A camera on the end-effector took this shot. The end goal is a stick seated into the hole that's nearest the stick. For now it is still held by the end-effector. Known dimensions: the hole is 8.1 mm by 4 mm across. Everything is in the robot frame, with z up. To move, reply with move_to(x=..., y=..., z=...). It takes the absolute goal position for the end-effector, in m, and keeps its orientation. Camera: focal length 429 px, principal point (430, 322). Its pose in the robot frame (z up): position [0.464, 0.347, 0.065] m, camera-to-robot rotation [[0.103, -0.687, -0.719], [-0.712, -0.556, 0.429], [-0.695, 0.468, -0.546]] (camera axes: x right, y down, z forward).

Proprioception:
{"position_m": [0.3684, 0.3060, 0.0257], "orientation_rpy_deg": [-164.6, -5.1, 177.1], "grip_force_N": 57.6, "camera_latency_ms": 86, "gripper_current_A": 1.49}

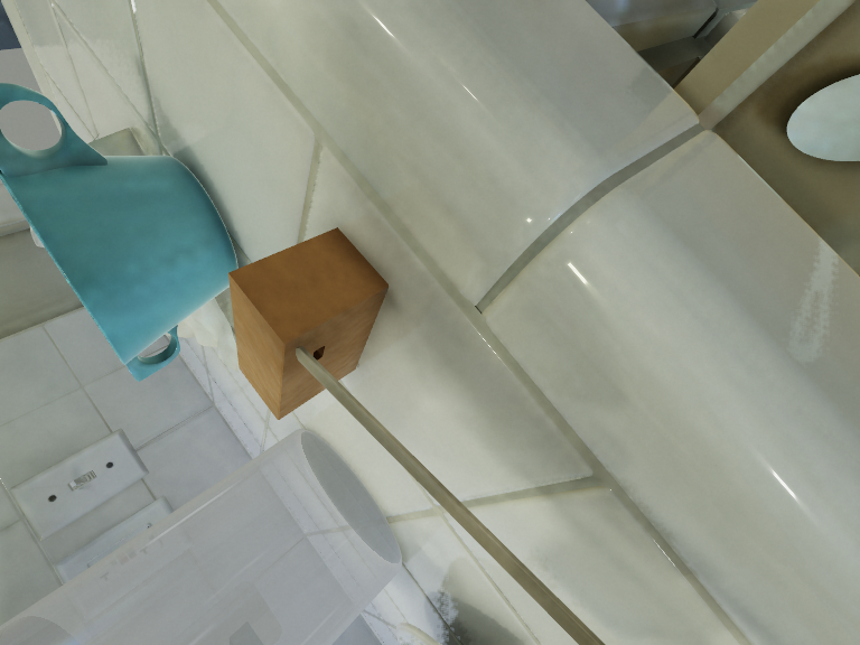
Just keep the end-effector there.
move_to(x=0.3684, y=0.3060, z=0.0257)
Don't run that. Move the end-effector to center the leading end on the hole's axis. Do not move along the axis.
move_to(x=0.3558, y=0.3097, z=0.0173)
